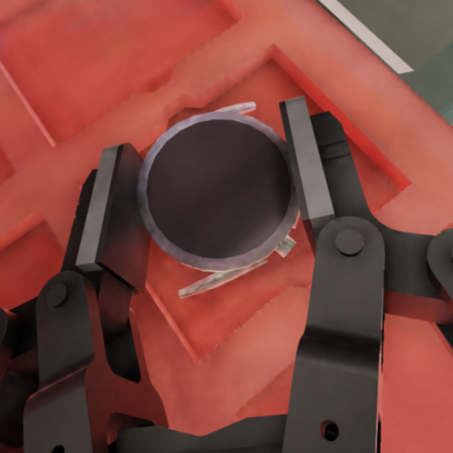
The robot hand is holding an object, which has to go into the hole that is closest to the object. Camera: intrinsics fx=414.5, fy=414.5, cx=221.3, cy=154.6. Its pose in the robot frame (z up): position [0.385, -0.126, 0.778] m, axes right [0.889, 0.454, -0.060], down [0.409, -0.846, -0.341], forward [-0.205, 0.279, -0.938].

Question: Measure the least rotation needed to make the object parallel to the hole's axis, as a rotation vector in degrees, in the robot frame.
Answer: [1, 0, 0]

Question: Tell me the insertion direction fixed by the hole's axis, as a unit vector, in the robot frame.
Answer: [0.00, 0.00, -1.00]

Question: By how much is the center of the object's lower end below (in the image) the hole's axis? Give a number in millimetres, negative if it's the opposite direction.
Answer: 8.7

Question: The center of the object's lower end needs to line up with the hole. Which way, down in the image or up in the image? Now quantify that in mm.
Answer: Up, 8.7 mm

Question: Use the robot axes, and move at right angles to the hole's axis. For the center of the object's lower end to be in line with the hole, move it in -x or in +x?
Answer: +x

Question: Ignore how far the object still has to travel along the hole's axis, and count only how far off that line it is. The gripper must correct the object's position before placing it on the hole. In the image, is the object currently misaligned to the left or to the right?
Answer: To the left

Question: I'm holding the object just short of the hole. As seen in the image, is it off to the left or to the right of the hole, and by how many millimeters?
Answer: To the left, 5.6 mm

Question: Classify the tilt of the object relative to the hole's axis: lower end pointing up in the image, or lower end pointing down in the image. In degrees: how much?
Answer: Down, 0.6 deg
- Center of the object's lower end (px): [220, 194]
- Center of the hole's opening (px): [239, 182]
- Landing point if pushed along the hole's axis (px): [223, 207]
